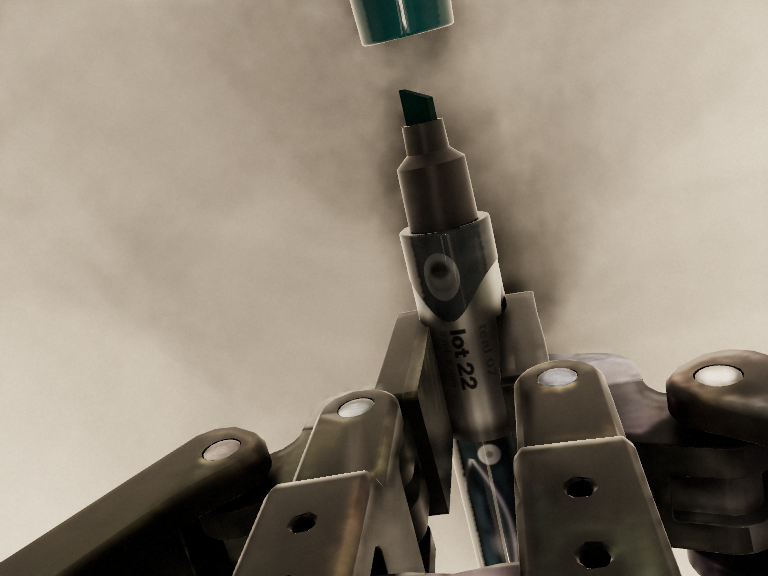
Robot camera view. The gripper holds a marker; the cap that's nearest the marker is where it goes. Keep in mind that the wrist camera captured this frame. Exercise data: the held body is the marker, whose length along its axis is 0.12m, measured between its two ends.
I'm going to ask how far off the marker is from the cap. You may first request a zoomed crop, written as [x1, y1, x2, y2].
[200, 0, 520, 320]
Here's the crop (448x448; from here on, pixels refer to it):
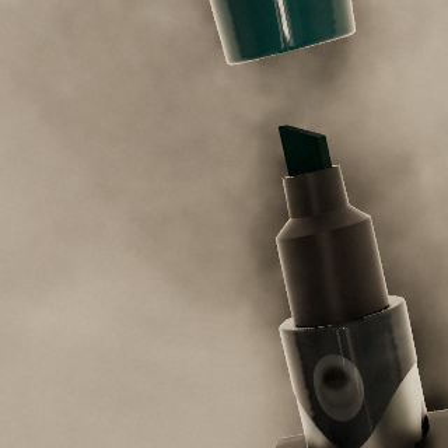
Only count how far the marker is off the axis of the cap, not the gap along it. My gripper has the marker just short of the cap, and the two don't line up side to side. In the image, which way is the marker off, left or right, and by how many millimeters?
Left, 1.6 mm
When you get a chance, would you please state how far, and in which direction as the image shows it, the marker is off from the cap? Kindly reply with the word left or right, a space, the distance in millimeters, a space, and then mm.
left 1.6 mm
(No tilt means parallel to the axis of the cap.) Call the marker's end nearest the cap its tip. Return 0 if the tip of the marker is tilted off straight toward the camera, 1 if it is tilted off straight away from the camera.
1
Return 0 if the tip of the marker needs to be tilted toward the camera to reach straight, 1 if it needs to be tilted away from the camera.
0
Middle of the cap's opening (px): (291, 49)
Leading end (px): (293, 122)
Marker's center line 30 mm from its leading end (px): (344, 356)
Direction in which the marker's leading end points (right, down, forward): [-0.23, -0.94, -0.24]
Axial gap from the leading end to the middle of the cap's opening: 8.2 mm
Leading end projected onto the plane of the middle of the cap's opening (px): (278, 53)
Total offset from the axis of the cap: 5.7 mm
